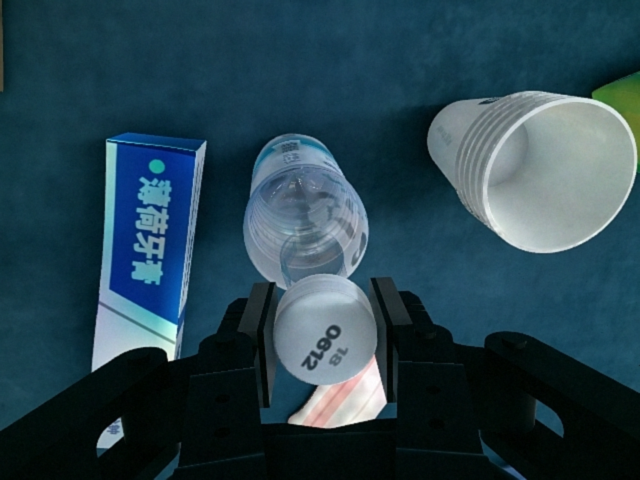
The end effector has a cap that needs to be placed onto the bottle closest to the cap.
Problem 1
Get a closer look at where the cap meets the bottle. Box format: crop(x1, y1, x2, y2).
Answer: crop(220, 170, 420, 370)
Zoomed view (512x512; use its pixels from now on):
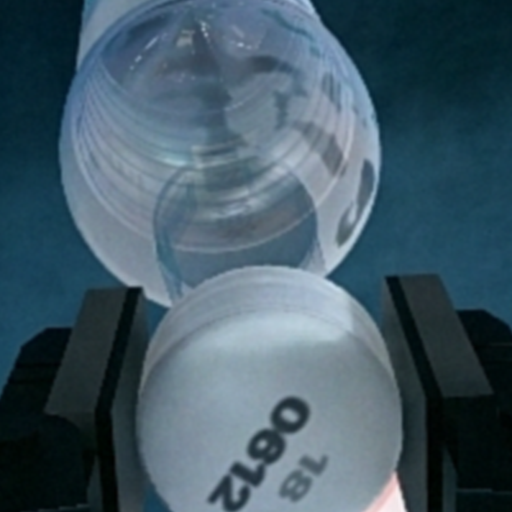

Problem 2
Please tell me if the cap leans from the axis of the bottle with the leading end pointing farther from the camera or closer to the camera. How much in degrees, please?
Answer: Farther, 7°

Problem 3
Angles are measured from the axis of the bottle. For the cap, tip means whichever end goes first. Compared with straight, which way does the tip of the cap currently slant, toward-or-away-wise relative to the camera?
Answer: Away from the camera

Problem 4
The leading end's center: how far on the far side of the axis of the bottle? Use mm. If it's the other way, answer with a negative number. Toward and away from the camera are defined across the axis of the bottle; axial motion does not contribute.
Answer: 0.3

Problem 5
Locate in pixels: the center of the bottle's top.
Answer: (243, 267)

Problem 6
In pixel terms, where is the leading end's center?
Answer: (266, 377)

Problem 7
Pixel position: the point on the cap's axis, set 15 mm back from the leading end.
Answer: (269, 434)

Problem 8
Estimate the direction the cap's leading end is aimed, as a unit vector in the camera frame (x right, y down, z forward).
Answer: [-0.01, -0.28, 0.96]

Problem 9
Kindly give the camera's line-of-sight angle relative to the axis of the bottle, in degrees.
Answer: 26°

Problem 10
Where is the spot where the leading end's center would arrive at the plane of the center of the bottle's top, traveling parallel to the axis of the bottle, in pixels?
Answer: (244, 268)

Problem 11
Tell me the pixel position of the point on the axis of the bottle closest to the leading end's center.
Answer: (265, 375)

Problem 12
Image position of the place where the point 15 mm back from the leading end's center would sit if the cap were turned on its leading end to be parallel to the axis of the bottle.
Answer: (280, 445)
